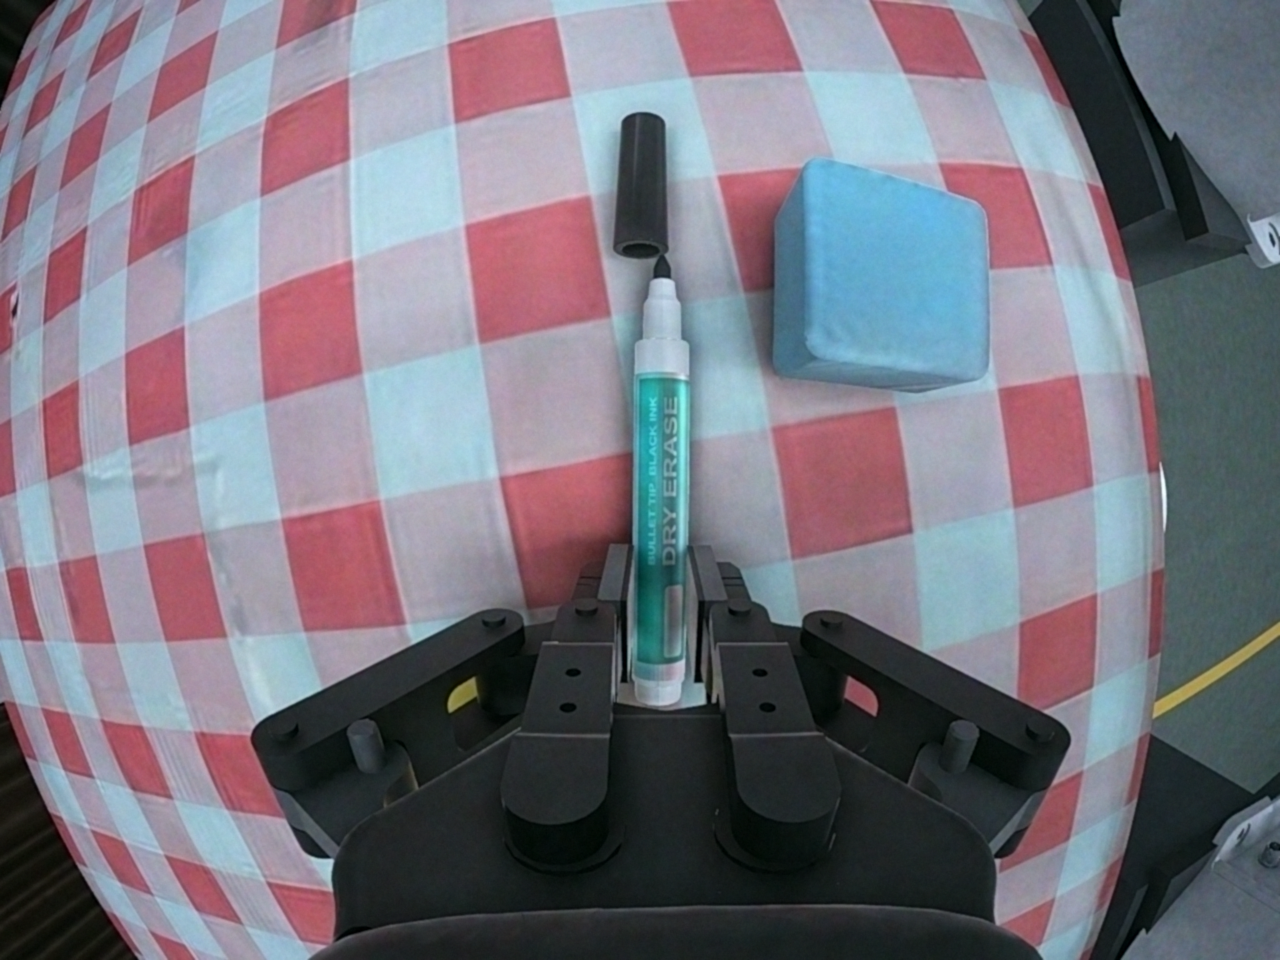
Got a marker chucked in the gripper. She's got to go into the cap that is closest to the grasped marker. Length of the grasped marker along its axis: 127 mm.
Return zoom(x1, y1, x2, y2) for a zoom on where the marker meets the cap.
zoom(600, 240, 730, 370)
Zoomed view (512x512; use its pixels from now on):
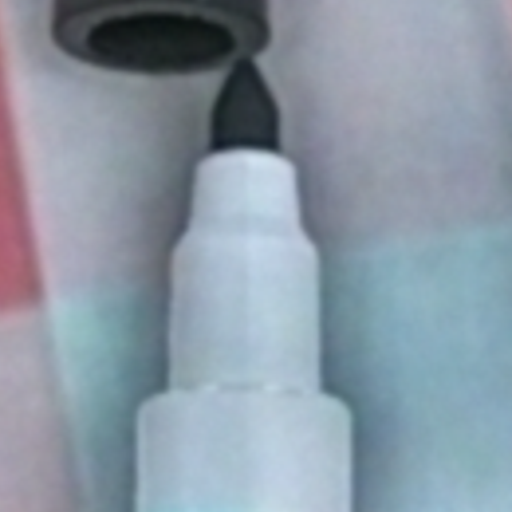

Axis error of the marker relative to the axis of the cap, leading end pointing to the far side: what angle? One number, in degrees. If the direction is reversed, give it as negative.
1

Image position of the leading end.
(245, 59)

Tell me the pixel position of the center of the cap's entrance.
(161, 39)

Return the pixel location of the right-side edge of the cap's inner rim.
(237, 40)

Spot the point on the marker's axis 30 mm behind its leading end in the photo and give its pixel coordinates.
(244, 458)

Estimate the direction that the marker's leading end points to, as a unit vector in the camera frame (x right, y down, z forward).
[0.01, -1.00, -0.03]

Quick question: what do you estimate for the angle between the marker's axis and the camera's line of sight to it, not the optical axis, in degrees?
69°

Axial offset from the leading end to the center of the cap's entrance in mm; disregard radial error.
1.4 mm

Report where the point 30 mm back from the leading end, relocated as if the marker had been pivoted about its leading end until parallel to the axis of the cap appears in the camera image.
(240, 459)

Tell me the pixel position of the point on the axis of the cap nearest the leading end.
(160, 57)

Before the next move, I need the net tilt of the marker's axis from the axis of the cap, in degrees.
1°
